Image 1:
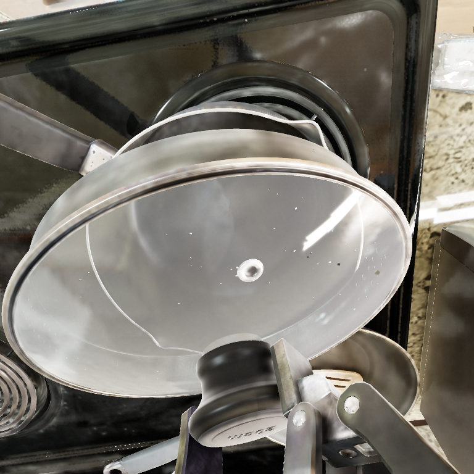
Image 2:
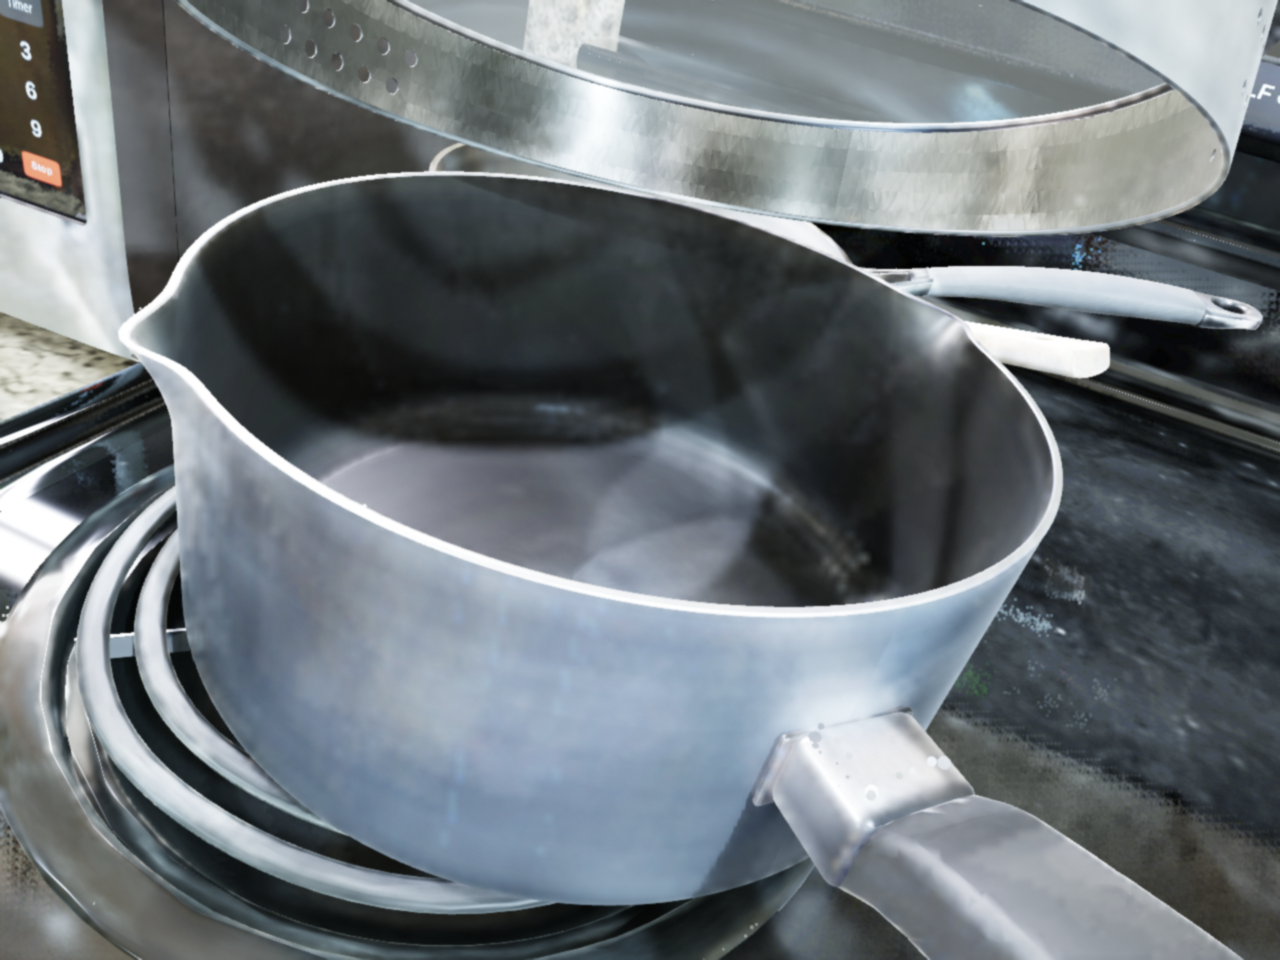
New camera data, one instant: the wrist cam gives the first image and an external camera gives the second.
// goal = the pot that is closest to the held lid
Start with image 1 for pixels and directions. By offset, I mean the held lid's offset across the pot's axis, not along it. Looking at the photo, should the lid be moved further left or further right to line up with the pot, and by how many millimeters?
Further right, 5 mm
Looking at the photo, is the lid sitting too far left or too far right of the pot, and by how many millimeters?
Too far left, 5 mm
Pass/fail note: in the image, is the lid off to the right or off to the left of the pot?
Off to the left
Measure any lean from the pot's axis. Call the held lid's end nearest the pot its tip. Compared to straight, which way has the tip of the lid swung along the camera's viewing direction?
Toward the camera
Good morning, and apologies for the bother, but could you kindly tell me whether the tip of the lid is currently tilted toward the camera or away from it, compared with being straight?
Toward
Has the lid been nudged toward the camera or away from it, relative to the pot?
Toward it
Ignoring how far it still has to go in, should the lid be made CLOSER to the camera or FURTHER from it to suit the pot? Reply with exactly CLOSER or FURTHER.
FURTHER
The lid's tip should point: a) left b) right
b
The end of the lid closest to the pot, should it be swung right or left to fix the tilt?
It should be swung right.
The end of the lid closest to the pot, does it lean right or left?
It leans left.
